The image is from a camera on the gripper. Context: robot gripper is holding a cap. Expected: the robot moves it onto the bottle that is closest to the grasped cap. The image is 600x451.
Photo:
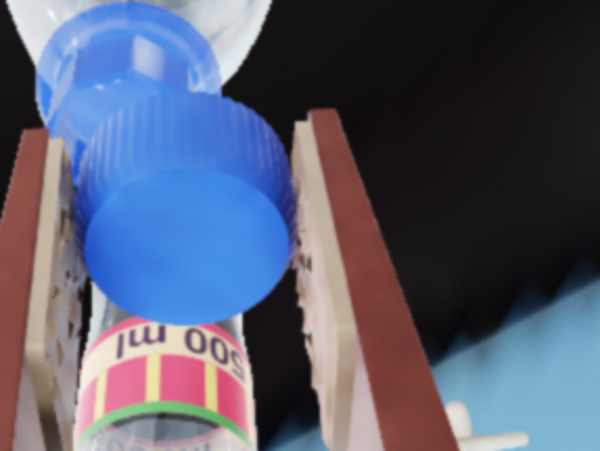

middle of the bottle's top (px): [123, 139]
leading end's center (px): [184, 180]
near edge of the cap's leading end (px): [190, 90]
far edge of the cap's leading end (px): [178, 260]
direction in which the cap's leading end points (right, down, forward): [-0.01, -0.61, 0.79]
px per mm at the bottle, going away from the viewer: 5.5
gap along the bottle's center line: 15.5 mm
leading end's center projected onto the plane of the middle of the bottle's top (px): [183, 127]
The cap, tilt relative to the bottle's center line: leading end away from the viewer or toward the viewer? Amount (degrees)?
toward, 3.4 degrees
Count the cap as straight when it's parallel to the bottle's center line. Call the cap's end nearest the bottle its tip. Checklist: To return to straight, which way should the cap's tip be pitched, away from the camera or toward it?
The tip should be pitched 3.4° away from the camera.
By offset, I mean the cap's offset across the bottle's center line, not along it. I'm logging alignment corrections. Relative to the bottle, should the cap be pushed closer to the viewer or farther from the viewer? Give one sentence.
It should be pushed farther from the viewer.
